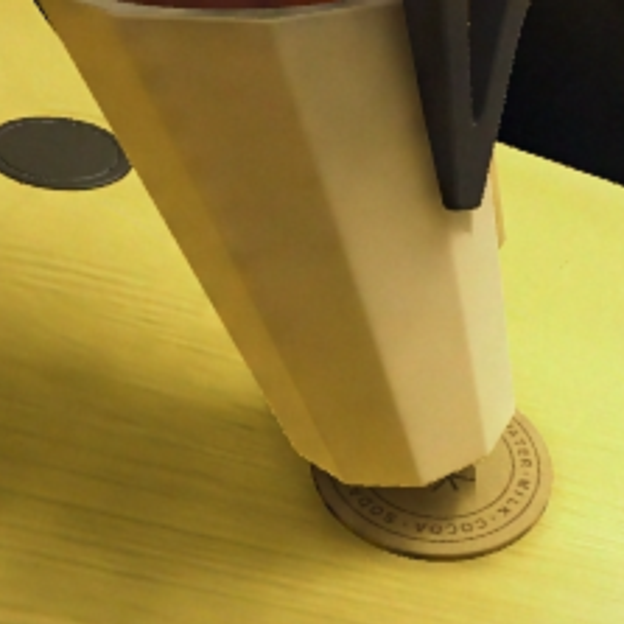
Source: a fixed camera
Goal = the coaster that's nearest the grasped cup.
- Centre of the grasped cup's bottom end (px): (405, 413)
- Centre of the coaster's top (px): (437, 457)
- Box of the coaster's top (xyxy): [308, 374, 552, 555]
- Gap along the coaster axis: 24 mm
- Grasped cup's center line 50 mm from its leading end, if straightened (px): (388, 270)
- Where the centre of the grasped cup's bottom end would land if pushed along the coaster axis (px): (411, 461)
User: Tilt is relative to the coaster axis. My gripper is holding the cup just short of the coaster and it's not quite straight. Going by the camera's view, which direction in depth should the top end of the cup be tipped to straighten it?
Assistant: Toward the camera
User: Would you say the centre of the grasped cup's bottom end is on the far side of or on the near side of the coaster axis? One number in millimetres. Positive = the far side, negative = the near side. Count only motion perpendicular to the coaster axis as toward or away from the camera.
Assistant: -2
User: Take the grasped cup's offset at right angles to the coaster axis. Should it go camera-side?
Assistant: No.
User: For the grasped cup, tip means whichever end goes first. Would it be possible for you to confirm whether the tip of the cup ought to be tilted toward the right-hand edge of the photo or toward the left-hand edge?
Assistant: It ought to be tilted toward the left-hand edge.
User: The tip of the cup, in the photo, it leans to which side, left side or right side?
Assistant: right
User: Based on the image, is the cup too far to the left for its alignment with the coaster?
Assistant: Yes
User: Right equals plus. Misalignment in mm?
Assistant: -11 mm
